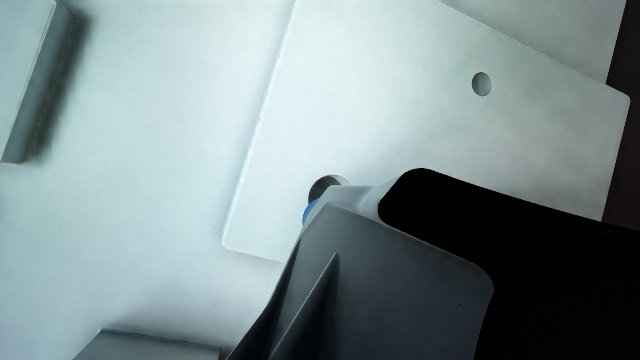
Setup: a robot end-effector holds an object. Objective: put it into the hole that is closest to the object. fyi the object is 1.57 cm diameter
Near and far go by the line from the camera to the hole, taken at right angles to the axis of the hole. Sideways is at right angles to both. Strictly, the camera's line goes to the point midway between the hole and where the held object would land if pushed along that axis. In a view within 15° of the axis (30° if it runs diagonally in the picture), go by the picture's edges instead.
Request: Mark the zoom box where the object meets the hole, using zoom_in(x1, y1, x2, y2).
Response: zoom_in(250, 140, 400, 290)
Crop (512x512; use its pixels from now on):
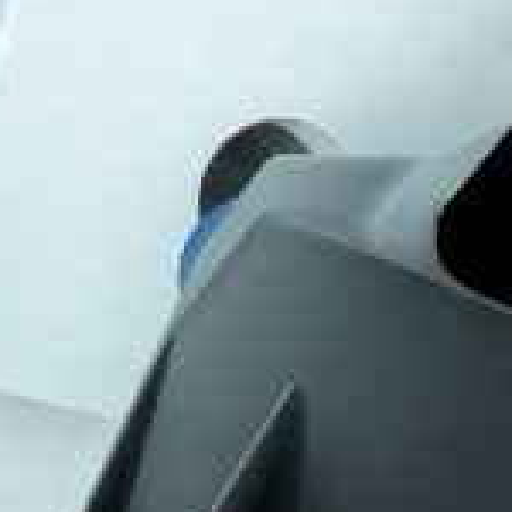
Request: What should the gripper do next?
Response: Swing the object's back end 4 degrees toward the bottom of the picture, pivoting on its leading end. Move the object 7.4 mm toward the top of the picture. Then slide it straight in.
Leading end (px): [256, 274]
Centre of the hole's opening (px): [282, 203]
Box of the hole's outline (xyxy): [199, 118, 363, 288]
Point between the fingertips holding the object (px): [348, 248]
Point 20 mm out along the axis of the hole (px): [349, 224]
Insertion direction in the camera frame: [-0.22, -0.01, 0.98]
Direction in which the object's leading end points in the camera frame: [-0.25, 0.05, 0.97]
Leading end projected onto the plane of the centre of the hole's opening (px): [253, 272]
